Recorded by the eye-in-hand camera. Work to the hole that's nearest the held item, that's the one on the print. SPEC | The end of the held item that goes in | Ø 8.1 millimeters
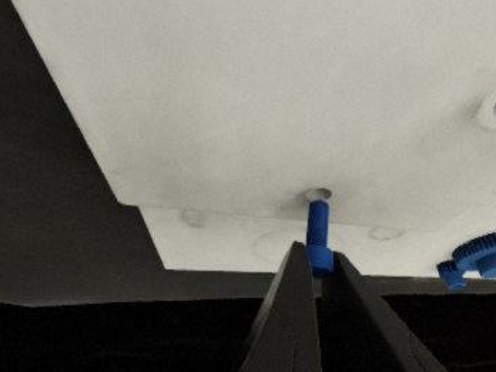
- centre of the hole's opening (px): (320, 194)
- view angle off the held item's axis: 57°
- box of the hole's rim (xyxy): [309, 188, 331, 201]
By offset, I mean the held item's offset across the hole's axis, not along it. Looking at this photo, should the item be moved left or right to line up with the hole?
It should be moved right.
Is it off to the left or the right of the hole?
left
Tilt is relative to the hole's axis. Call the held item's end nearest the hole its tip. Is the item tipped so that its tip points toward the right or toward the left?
Its tip points toward the right.
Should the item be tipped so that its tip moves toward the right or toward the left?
Its tip should move toward the left.
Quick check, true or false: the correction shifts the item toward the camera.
True
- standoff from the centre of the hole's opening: 4.1 mm
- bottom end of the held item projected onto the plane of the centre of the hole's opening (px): (318, 197)
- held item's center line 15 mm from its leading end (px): (316, 239)
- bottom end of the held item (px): (319, 205)
